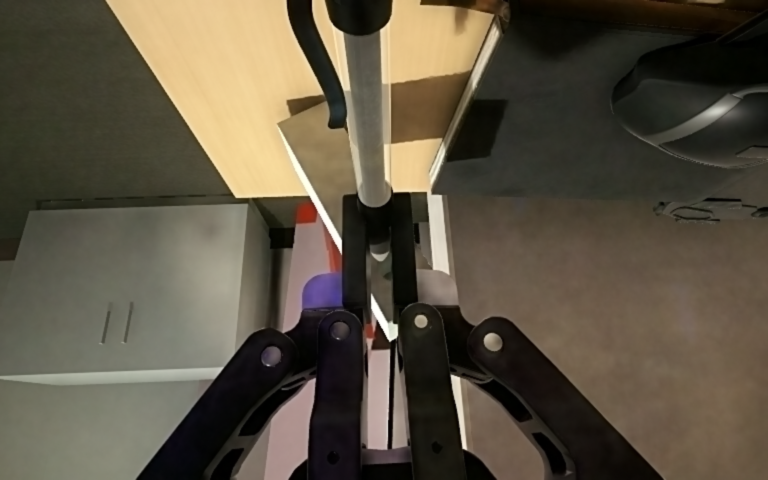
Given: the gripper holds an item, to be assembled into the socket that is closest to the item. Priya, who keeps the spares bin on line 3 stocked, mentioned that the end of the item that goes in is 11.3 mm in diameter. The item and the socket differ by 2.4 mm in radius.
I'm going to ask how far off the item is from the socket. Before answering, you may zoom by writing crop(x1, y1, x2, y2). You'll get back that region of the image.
crop(330, 200, 470, 340)
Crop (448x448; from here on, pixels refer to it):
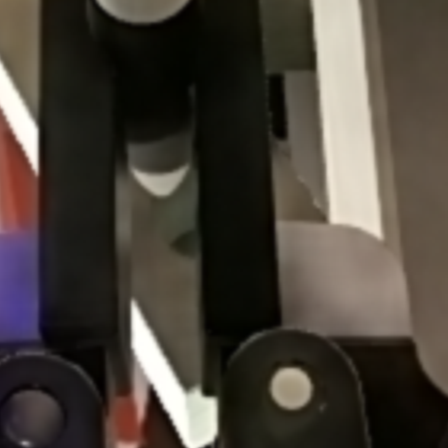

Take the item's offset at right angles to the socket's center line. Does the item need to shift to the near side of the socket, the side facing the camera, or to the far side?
far
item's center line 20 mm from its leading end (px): (156, 123)
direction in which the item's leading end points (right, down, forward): [0.02, 0.38, 0.93]
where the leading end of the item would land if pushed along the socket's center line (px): (167, 242)
